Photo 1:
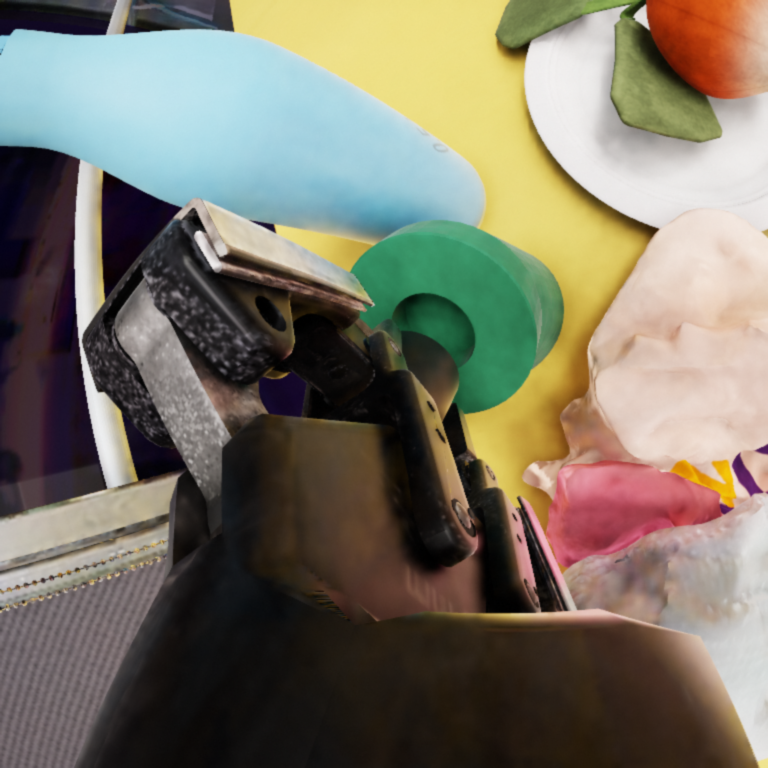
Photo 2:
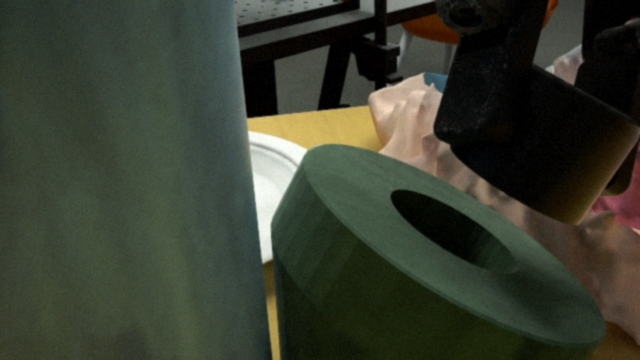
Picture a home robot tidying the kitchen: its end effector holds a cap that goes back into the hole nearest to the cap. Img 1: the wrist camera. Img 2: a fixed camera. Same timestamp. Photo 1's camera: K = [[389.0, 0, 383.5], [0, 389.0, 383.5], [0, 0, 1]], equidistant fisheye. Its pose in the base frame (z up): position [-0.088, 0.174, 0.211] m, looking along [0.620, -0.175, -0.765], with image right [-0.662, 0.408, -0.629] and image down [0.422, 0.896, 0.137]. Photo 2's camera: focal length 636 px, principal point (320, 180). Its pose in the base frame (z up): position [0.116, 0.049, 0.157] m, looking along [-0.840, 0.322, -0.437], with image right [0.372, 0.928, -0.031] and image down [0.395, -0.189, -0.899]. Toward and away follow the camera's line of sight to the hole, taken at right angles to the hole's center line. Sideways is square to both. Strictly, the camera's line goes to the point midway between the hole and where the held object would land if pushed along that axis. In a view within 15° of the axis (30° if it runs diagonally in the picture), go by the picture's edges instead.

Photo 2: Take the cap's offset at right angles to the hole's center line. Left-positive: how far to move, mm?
7 mm
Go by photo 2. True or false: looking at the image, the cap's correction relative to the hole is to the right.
False
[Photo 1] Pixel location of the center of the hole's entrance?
(431, 334)
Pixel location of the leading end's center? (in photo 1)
(414, 370)
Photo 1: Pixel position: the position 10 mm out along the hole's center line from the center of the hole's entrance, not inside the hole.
(423, 346)
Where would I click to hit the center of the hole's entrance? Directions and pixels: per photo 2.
(453, 228)
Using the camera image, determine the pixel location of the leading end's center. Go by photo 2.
(513, 183)
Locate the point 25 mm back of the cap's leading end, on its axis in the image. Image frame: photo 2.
(570, 98)
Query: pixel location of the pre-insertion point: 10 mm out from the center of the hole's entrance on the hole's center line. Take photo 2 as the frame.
(473, 197)
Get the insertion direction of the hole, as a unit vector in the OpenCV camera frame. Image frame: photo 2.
[-0.45, 0.84, 0.32]
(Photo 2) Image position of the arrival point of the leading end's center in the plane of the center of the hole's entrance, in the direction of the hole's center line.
(474, 242)
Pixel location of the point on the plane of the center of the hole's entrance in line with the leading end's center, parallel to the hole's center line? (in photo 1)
(430, 346)
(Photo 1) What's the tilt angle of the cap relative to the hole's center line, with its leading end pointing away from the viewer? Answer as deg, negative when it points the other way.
-1
